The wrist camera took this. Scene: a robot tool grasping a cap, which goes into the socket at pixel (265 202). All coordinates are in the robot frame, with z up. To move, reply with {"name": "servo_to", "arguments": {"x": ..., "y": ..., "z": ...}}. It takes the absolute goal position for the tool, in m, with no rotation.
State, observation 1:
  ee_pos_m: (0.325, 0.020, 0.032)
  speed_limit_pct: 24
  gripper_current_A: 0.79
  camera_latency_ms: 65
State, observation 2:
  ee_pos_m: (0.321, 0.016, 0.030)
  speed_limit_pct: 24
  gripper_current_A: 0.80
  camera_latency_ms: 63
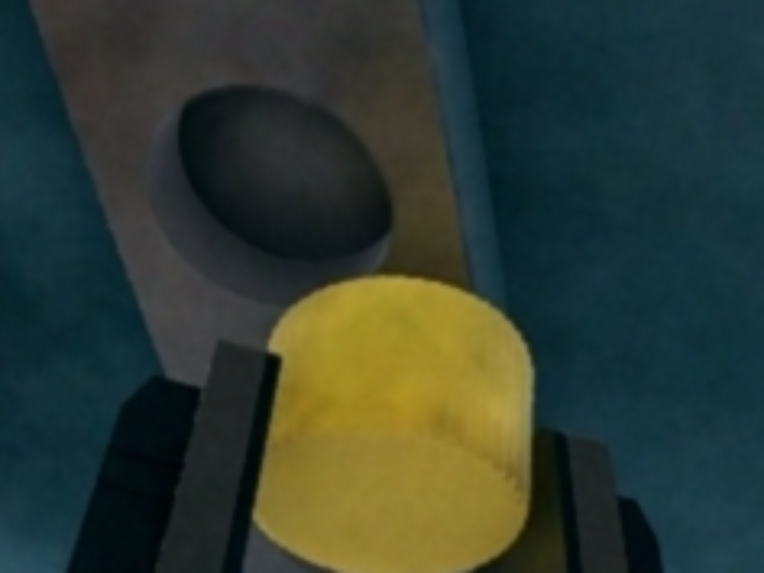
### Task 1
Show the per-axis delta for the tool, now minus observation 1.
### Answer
(-0.004, -0.004, -0.002)
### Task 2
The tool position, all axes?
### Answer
(0.321, 0.016, 0.030)
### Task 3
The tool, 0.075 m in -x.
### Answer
{"name": "servo_to", "arguments": {"x": 0.246, "y": 0.016, "z": 0.030}}
